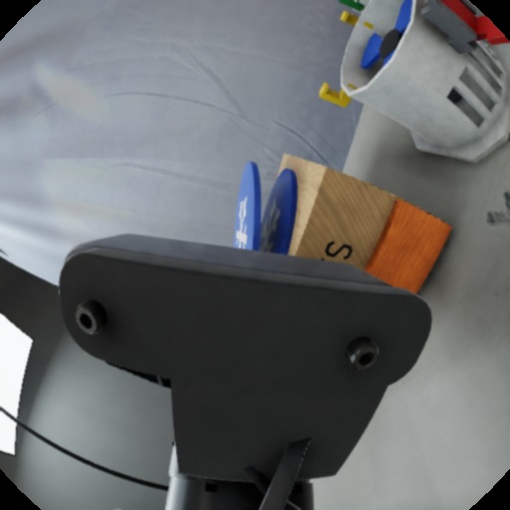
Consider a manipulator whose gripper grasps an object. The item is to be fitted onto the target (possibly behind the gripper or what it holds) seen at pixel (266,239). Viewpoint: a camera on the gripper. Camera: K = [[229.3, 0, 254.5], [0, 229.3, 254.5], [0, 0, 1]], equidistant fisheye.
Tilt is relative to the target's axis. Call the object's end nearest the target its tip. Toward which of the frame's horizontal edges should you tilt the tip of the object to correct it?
Toward the bottom edge

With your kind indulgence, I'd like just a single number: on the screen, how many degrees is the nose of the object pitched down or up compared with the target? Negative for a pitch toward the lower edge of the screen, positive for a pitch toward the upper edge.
+9°

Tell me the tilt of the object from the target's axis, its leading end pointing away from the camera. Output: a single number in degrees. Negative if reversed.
4

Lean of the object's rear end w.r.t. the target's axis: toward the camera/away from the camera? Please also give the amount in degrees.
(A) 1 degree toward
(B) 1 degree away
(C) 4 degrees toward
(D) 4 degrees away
C

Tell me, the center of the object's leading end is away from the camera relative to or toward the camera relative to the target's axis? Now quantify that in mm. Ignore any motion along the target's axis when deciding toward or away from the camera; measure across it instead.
Hard to tell from this view: somewhere between 4.0 mm toward and 21.0 mm away. I'd look again from closer, or from another side.
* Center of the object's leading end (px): (245, 236)
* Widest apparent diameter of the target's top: 148 px
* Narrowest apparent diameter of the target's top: 27 px
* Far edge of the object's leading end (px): (238, 235)
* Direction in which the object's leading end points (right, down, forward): [0.98, 0.05, 0.18]
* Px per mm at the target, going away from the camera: 0.2
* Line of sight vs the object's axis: 82 degrees
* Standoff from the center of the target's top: 21.4 mm
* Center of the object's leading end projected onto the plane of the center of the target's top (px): (266, 241)
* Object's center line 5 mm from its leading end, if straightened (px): (240, 235)
